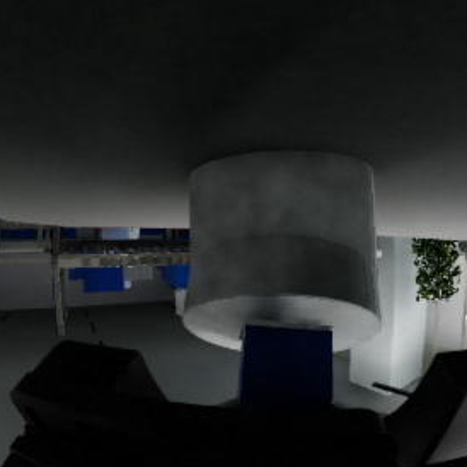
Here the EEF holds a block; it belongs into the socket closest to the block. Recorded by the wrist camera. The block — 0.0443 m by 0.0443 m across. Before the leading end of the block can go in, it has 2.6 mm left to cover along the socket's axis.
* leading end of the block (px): (282, 339)
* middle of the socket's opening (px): (281, 334)
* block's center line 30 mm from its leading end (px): (280, 392)
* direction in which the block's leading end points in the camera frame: [0.05, -0.85, 0.52]
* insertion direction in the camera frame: [0.06, -0.85, 0.52]
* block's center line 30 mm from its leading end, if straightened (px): (280, 392)
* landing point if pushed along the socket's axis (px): (282, 334)

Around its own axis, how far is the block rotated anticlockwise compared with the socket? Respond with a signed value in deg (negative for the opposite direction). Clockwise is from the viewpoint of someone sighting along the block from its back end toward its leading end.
4

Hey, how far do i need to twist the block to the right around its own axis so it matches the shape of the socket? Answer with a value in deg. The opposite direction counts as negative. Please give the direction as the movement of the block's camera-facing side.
4

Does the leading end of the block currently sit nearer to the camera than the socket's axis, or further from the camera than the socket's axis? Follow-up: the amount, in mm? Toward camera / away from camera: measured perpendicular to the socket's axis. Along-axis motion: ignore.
Unclear from this view: somewhere between 4.0 mm nearer and 11.0 mm further. I'd look again from closer, or from another side.

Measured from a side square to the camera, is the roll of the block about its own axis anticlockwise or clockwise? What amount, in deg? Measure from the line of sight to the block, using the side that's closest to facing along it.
clockwise, 10 degrees

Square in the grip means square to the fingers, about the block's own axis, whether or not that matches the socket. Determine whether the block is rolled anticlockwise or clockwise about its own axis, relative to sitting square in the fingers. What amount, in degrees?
clockwise, 10 degrees

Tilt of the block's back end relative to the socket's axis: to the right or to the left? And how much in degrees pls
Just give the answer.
right, 1 degree
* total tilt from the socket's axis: 1 degree
